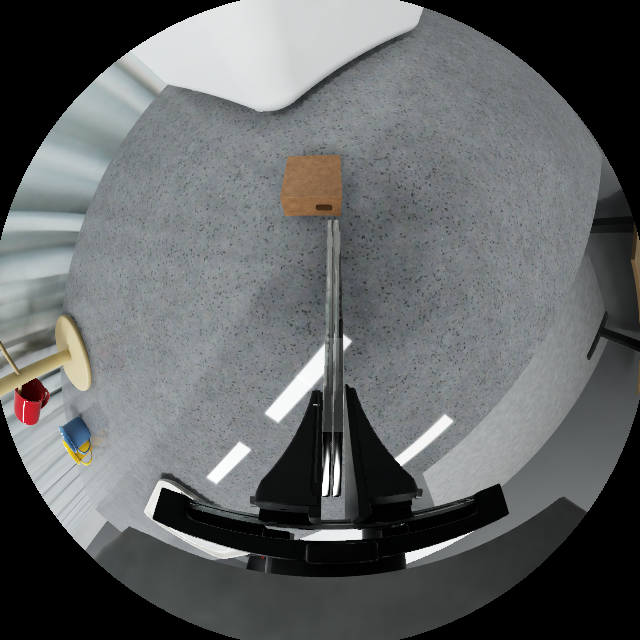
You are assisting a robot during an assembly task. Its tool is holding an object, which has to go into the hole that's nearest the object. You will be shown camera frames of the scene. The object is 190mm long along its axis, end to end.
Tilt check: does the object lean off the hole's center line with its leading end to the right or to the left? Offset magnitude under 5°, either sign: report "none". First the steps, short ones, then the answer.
Leading end at (333, 220)
50 mm back along its center line: (334, 293)
If it were straight, that would be at (333, 289)
The difference has a component of 1.4 px to the right
At about 1.68 px/mm, that's 1.4 / 1.68 = 0.8 mm
Its rear end leans asin(0.8 / 50) = 1° that way, so its leading end points to the left
=> none

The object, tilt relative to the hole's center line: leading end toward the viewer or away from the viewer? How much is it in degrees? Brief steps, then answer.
Leading end at (333, 220)
50 mm back along its center line: (334, 293)
If it were straight, that would be at (333, 289)
The difference has a component of 4.4 px away from the viewer
At about 0.58 px/mm, that's 4.4 / 0.58 = 7.6 mm
Its rear end leans asin(7.6 / 50) = 9° that way, so its leading end points toward the viewer
=> Toward, 9°

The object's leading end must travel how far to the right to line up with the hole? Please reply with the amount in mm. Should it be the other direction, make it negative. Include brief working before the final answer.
Leading end at (333, 220), hole at (324, 207)
Gap along the axis ≈ 12.2 mm
Pushed straight in, it lands at (333, 207)
Its miss has a component of 9.6 px to the right
Scale that way ≈ 1.44 px/mm
Offset = 9.6 / 1.44 = 6.7 mm
=> -6.7
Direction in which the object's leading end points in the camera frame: [0.01, -1.00, 0.08]
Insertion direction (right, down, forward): [0.03, -0.97, 0.22]
